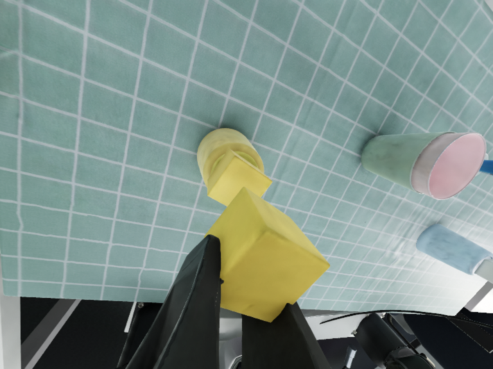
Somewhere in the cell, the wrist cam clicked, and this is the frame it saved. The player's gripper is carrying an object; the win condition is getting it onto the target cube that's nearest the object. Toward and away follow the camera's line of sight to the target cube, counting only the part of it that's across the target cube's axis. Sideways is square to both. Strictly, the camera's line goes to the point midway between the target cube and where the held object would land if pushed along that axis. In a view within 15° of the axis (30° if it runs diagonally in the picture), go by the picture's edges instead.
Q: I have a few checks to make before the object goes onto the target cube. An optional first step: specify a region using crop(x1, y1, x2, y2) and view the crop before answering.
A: crop(150, 100, 380, 330)
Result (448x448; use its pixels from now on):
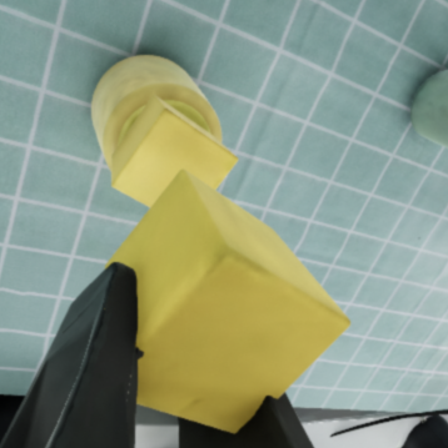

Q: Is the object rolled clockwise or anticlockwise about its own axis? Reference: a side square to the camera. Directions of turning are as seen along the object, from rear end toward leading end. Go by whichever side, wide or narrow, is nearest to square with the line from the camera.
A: Anticlockwise

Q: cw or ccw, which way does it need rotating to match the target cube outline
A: ccw

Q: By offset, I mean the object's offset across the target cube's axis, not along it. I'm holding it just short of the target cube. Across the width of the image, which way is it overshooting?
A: To the left.

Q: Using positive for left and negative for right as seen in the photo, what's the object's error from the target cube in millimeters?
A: +5.3 mm

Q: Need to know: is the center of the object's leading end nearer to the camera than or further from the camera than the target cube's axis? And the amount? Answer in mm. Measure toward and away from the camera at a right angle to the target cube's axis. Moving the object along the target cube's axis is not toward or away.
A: 7.4 mm further

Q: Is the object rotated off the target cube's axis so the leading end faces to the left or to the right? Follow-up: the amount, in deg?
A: 0°

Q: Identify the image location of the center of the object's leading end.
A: [192, 246]

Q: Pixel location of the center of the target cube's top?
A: [177, 172]

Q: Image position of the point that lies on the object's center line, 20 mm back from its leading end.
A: [212, 298]

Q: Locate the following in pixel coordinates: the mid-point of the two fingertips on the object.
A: [173, 314]

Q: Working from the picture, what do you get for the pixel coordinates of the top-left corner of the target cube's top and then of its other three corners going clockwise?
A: [165, 106], [240, 159], [187, 229], [109, 187]

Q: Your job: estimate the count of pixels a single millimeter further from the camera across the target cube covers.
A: 2.5

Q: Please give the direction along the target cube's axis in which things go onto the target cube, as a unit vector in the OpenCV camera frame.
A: [-0.21, -0.34, 0.92]

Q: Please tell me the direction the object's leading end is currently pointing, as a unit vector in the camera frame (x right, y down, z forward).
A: [-0.21, -0.35, 0.91]

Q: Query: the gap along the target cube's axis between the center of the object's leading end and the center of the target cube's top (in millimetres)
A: 34.2

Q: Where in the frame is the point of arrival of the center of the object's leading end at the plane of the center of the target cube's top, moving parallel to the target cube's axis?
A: [171, 194]

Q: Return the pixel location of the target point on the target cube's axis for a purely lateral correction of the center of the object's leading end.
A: [200, 218]
